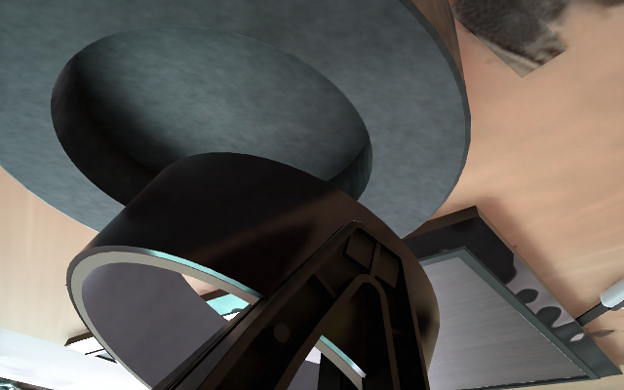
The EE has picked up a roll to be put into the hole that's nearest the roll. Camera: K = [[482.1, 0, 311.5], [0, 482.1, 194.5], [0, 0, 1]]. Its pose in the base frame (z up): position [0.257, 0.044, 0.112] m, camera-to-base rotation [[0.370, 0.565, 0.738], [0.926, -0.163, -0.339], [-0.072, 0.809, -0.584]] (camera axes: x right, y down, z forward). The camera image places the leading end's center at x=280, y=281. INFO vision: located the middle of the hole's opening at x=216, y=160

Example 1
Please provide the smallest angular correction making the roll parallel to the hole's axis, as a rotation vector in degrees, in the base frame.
[-14, 17, 0]
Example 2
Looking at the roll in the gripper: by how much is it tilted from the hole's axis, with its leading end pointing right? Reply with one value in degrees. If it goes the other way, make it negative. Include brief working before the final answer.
Leading end at x=280, y=281
10 mm back along its center line: x=263, y=311
If it were straight, that would be at x=276, y=317
The difference has a component of 13.9 px left
At about 3.89 px/mm, that's 13.9 / 3.89 = 3.6 mm
Its back end leans asin(3.6 / 10) = 21° that way, so its leading end points right
Final answer: 21
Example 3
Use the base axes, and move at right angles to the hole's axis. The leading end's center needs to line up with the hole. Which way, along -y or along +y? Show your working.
Move right ≈ -22.9 mm, along [0.55, 0.84, 0.00]
Move to the far side ≈ -12.6 mm, along [0.84, -0.55, 0.00]
y: -22.9 × 0.84 + -12.6 × -0.55 = -12.3 mm
Final answer: -y
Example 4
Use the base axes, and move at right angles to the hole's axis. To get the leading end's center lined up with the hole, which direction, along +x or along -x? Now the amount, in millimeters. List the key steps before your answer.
Move right ≈ -22.9 mm, along [0.55, 0.84, 0.00]
Move to the far side ≈ -12.6 mm, along [0.84, -0.55, 0.00]
x: -22.9 × 0.55 + -12.6 × 0.84 = -23.2 mm
Final answer: -x, 23.2 mm
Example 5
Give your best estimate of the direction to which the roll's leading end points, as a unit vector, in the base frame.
[0.28, 0.24, -0.93]
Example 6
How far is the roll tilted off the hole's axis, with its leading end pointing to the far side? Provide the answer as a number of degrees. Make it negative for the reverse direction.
6
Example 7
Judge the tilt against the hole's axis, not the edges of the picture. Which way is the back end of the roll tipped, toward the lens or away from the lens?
Toward the lens
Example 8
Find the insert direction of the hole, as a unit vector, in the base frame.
[0.00, 0.00, -1.00]
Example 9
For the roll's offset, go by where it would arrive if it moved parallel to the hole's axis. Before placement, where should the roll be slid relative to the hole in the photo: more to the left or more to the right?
It should be slid more to the left.
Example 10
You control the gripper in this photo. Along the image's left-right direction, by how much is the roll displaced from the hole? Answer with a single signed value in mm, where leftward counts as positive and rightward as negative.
-22.9 mm
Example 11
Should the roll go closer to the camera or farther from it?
Closer
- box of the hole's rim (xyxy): [50, 24, 372, 239]
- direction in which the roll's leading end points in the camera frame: [0.40, -0.63, 0.67]
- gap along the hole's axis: 27.2 mm
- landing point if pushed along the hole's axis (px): x=290, y=199
